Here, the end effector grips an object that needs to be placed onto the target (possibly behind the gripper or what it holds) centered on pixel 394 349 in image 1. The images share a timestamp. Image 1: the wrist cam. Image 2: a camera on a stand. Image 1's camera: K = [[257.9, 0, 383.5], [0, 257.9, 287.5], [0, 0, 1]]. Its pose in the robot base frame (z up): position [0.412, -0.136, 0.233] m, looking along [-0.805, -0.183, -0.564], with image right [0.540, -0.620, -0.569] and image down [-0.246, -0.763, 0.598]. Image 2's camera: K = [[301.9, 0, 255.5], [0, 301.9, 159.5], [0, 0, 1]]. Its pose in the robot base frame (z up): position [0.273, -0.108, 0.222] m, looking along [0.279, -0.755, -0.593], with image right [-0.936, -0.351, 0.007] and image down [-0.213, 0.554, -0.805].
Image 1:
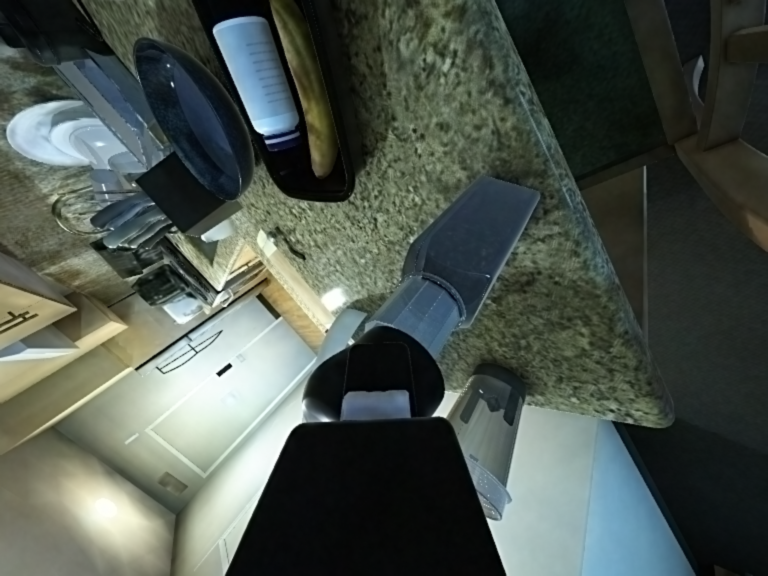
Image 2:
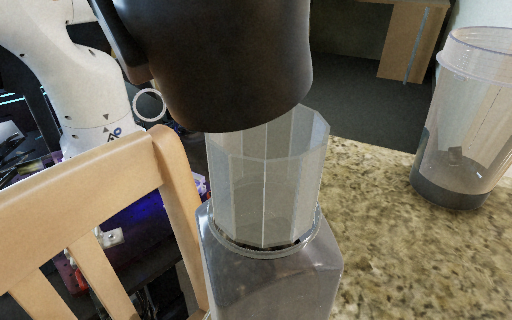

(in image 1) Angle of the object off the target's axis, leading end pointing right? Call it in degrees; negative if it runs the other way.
6.5
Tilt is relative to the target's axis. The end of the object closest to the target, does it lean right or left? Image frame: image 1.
It leans right.
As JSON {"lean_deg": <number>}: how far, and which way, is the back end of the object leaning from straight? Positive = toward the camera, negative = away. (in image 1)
{"lean_deg": 12.7}
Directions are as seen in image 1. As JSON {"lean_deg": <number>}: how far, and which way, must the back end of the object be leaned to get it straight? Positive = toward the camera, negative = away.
{"lean_deg": -12.7}
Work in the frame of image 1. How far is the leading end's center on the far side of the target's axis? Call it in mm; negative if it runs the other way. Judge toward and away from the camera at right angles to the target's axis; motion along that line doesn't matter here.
-8
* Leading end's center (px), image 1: [398, 369]
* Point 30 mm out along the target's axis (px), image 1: [359, 397]
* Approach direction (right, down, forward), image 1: [0.57, -0.60, 0.56]
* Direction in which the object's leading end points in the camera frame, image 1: [0.60, -0.39, 0.70]
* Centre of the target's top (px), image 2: [266, 124]
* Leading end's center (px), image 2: [238, 85]
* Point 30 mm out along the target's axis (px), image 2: [269, 24]
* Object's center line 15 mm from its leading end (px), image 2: [226, 39]
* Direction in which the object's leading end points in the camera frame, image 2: [0.20, 0.70, 0.68]
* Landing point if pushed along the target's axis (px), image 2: [239, 115]
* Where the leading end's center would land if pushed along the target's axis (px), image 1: [410, 352]
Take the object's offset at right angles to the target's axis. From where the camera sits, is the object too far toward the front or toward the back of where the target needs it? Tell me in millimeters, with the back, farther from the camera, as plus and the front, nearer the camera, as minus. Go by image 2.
+6 mm
